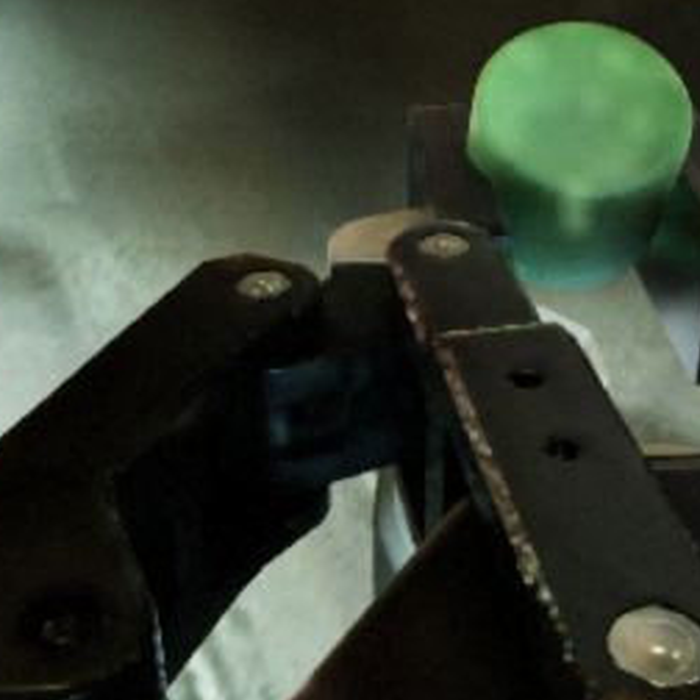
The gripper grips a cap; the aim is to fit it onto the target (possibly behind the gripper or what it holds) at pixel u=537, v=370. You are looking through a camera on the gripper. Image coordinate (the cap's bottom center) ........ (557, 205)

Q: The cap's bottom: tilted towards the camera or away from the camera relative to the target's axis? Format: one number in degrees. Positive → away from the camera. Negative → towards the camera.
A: -1

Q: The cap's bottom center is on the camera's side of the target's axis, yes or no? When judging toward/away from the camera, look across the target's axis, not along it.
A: No

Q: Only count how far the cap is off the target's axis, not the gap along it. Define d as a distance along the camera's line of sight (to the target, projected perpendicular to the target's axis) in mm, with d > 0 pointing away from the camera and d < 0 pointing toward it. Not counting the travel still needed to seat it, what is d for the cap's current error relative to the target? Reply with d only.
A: 9.8
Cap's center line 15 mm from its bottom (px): (574, 140)
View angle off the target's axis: 24°
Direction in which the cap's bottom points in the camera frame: [0.00, 0.52, 0.85]
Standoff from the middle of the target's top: 30.1 mm
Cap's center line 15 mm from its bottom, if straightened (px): (574, 141)
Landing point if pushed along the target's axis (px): (531, 306)
